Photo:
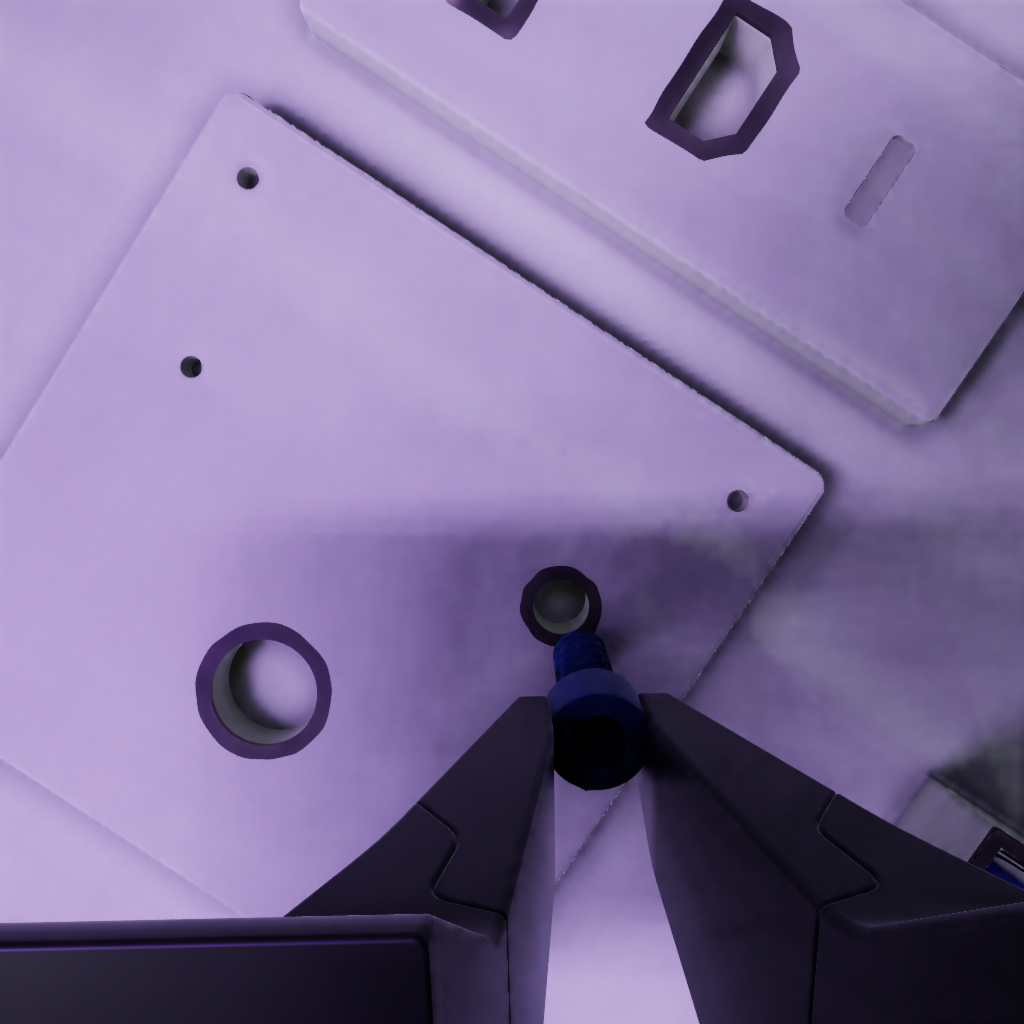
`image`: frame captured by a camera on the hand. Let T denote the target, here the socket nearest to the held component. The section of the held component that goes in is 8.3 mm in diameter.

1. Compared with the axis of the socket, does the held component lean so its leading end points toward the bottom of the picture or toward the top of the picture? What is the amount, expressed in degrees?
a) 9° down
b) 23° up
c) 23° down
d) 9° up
d

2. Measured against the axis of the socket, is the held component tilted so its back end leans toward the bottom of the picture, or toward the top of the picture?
Down

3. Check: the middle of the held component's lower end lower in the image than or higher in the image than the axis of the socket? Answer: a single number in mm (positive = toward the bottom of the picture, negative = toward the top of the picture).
7

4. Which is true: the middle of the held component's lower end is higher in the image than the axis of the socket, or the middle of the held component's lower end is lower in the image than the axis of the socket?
Lower

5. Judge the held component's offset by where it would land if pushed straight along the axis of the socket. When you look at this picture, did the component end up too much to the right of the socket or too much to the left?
right

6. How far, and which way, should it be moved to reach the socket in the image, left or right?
3 mm left

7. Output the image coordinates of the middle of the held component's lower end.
(579, 653)

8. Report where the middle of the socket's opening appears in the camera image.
(561, 607)

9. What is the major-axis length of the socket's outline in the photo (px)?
56

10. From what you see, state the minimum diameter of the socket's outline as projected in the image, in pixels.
55

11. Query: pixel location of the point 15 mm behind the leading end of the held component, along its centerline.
(588, 695)

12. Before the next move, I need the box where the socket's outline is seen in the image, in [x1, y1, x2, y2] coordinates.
[532, 579, 589, 635]

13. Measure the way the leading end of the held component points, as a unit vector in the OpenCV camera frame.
[0.00, -0.21, 0.98]

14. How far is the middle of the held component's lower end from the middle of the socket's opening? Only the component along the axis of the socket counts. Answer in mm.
Hard to tell from nearly end-on: roughly 0 to 4 mm. A side view would help.

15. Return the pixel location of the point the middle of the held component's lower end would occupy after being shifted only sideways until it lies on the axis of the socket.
(561, 609)

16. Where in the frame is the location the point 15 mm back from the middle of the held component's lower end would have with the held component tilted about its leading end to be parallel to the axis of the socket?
(586, 679)

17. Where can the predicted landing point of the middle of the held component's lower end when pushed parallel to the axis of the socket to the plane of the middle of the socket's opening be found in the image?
(578, 651)
